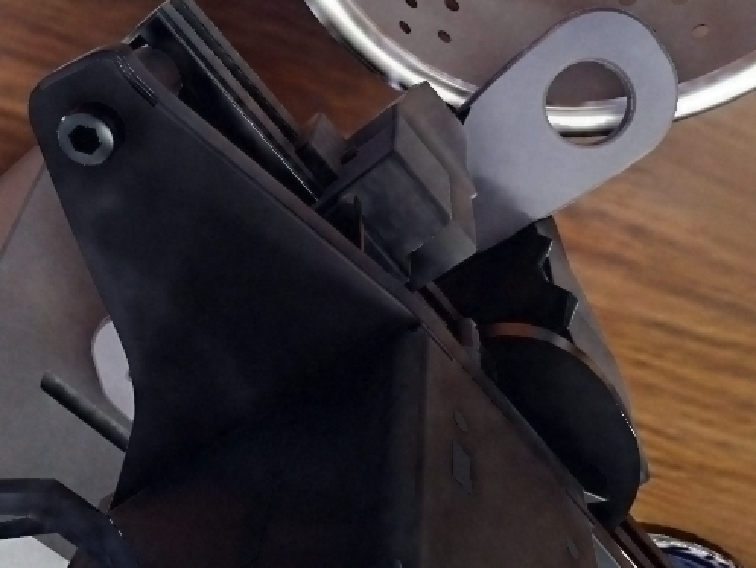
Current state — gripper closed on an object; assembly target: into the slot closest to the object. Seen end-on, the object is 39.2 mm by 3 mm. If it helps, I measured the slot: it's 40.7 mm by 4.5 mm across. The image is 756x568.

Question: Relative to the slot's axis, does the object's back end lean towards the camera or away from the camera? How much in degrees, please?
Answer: away, 12°

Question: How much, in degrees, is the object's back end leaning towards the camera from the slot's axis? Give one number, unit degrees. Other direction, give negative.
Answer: -12

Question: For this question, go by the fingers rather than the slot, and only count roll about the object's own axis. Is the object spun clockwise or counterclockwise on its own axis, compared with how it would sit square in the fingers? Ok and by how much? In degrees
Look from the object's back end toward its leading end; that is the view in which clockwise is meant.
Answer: clockwise, 5°

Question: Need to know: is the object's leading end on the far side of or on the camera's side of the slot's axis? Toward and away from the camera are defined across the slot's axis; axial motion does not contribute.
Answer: far side

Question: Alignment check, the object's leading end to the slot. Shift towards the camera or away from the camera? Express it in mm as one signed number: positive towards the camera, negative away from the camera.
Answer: 2.8

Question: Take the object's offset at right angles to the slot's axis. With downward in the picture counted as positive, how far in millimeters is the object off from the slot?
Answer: -0.6 mm

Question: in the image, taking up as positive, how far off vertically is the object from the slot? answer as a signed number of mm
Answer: +0.6 mm

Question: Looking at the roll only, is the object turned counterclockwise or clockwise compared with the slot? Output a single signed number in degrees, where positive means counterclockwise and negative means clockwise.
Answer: -17

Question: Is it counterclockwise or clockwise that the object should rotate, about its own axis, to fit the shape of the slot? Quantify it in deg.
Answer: counterclockwise, 17°
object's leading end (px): (146, 439)
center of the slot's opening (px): (137, 450)
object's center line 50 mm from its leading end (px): (387, 253)
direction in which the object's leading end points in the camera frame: [-0.77, 0.62, 0.18]
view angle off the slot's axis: 54°
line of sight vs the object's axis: 66°

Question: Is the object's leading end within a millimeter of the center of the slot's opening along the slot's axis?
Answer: yes
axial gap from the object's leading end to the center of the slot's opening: 0.6 mm
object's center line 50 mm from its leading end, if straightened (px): (390, 282)
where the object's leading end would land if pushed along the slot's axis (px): (143, 441)
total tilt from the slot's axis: 13°
